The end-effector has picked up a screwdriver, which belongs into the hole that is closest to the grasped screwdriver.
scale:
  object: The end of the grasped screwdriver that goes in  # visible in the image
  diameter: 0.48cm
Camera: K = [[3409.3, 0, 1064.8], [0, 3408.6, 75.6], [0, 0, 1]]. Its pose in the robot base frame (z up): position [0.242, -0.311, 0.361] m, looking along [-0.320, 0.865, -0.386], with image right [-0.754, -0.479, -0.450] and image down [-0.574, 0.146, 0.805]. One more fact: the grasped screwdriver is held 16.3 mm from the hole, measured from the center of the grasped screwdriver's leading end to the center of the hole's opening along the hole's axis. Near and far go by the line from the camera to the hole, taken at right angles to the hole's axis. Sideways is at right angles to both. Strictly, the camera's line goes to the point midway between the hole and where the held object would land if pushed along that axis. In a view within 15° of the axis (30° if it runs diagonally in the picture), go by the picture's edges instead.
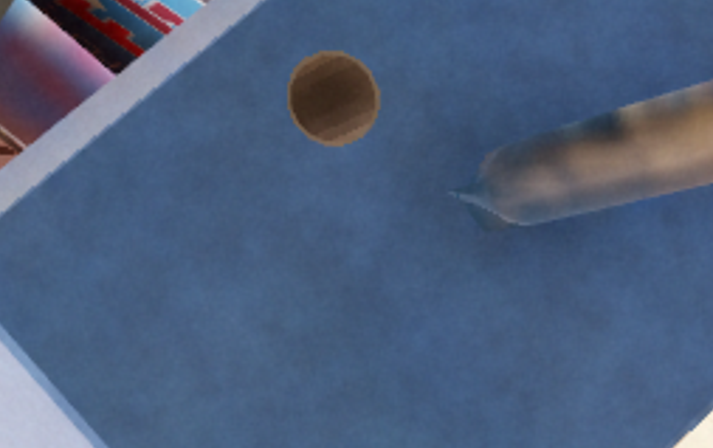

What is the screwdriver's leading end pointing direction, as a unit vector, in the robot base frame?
[0.00, 1.00, -0.05]

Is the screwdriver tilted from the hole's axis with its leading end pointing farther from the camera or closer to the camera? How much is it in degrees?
farther, 2°

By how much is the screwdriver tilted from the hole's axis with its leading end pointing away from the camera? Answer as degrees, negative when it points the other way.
2

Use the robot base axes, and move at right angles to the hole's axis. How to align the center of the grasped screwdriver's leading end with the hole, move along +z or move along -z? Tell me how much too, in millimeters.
-z, 5.1 mm

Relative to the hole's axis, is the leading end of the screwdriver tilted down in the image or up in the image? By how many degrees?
up, 1°
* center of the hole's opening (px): [333, 98]
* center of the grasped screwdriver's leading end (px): [467, 198]
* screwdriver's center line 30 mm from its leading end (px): [646, 151]
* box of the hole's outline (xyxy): [290, 55, 375, 141]
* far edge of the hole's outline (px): [372, 82]
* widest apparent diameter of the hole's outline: 89 px
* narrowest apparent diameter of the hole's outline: 83 px
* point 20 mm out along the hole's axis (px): [436, 48]
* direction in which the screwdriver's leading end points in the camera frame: [-0.46, 0.11, 0.88]
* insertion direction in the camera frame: [-0.48, 0.15, 0.87]
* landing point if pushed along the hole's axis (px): [381, 228]
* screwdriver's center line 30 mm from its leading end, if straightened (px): [662, 129]
